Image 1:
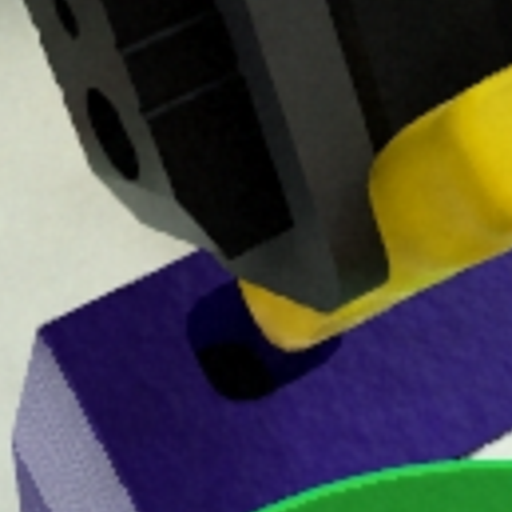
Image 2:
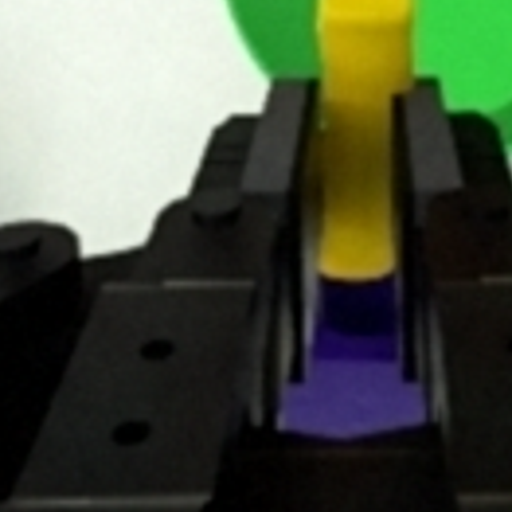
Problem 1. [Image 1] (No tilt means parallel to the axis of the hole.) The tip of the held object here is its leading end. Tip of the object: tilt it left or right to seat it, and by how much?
Right by 4°
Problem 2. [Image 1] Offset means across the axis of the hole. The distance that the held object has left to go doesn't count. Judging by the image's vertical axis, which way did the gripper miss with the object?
Up
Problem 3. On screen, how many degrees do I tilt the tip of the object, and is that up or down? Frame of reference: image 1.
5°, down
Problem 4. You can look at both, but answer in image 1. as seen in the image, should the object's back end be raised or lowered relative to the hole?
it should be raised.
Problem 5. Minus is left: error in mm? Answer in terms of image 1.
1.3 mm
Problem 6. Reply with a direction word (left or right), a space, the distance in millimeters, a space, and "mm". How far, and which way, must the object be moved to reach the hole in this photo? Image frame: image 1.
left 1.3 mm
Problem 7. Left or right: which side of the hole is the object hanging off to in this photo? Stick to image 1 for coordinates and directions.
right
